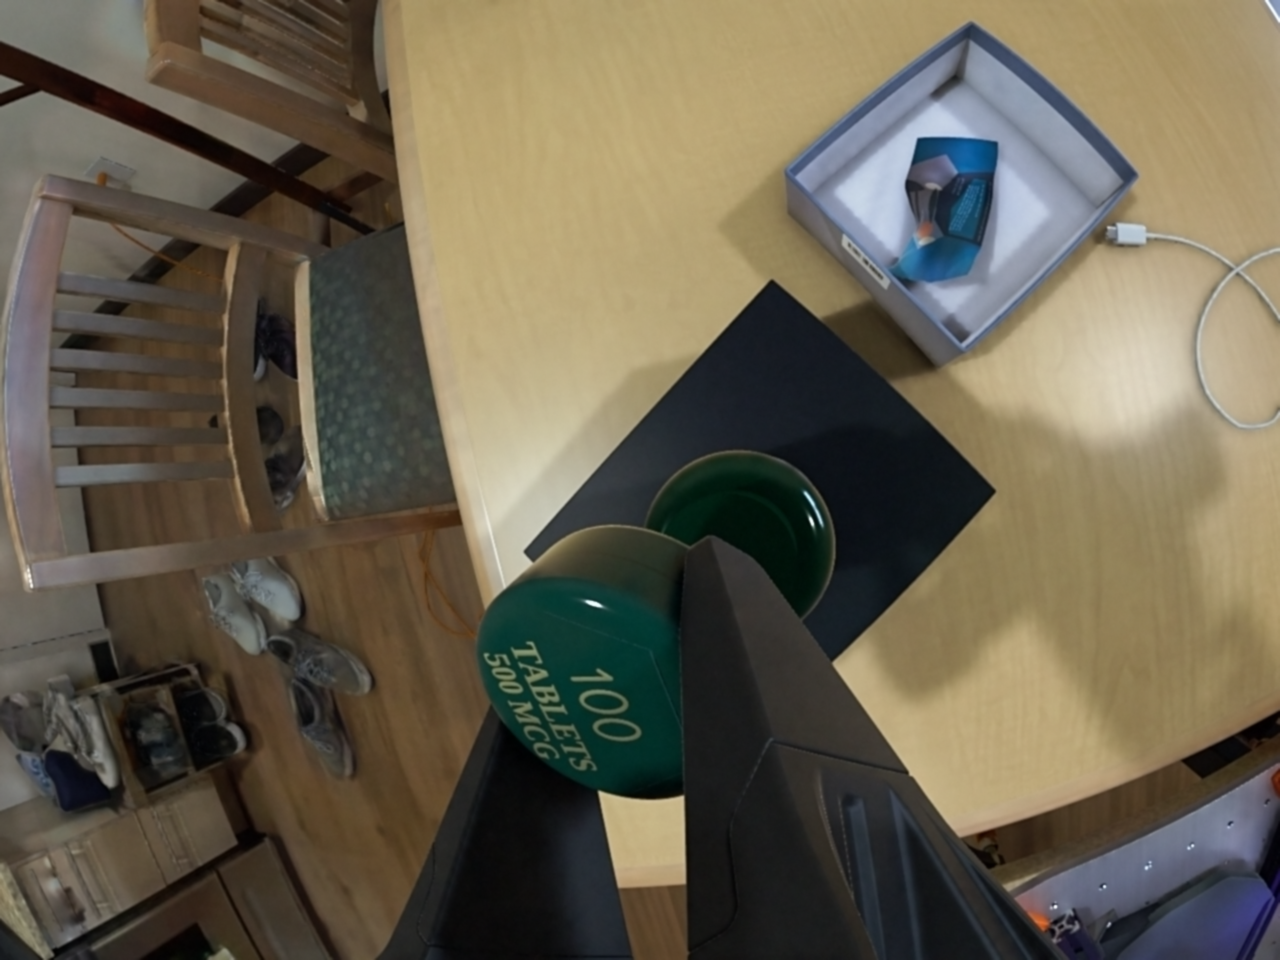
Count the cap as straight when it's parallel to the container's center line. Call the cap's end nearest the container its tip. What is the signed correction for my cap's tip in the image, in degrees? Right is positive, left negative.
-9°

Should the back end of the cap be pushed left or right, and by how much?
Right, 9°

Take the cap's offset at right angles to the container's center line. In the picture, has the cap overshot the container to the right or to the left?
It has overshot to the left.

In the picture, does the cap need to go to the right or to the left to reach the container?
It needs to go to the right.

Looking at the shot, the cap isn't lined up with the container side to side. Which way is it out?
Left

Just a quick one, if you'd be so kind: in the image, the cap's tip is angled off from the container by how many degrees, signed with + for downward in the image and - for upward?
-21°

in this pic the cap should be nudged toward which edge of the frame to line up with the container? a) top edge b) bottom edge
a
